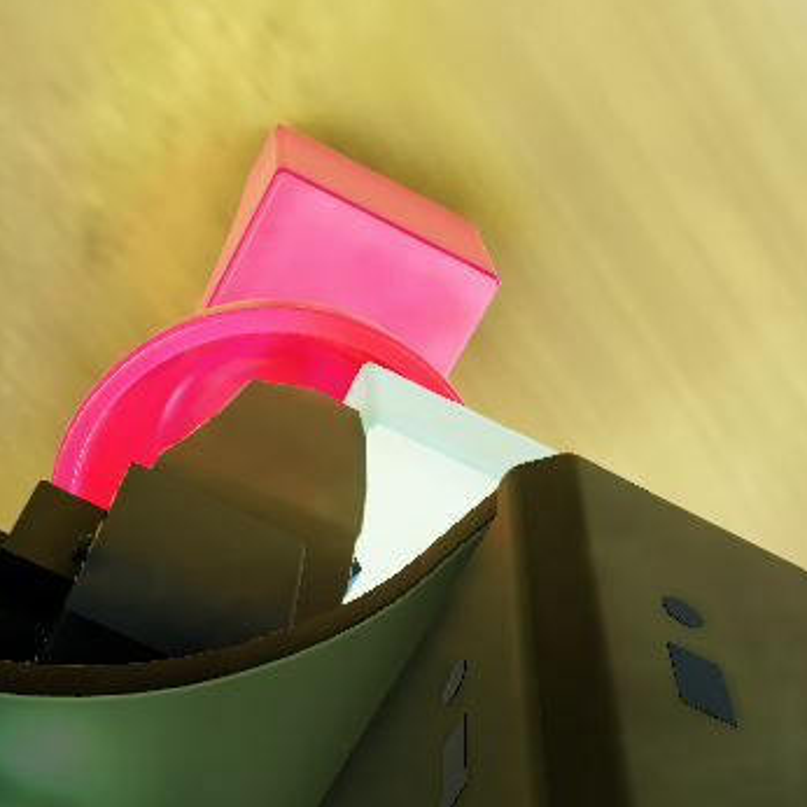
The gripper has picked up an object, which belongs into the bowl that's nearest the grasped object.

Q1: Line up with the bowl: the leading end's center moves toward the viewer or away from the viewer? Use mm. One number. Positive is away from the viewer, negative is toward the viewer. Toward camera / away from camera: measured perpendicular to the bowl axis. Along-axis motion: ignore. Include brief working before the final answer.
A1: Leading end at (416, 512), bowl at (275, 524)
Gap along the axis ≈ 10.4 mm
Pushed straight in, it lands at (407, 471)
Its miss has a component of 38.1 px toward the viewer
Scale that way ≈ 8.68 px/mm
Offset = 38.1 / 8.68 = 4.4 mm
Final answer: +4.4
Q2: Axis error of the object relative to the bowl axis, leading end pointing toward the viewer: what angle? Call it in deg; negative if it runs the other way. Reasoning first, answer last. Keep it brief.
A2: Leading end at (416, 512)
10 mm back along its center line: (421, 545)
If it were straight, that would be at (425, 557)
The difference has a component of 11.7 px toward the viewer
At about 9.63 px/mm, that's 11.7 / 9.63 = 1.2 mm
Its tail end leans asin(1.2 / 10) = 7° that way, so its leading end points away from the viewer
Final answer: -7
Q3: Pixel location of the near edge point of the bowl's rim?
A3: (251, 333)
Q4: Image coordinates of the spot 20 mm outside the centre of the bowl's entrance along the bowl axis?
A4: (277, 614)
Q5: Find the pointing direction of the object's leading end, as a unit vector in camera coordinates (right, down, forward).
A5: [-0.06, -0.28, 0.96]
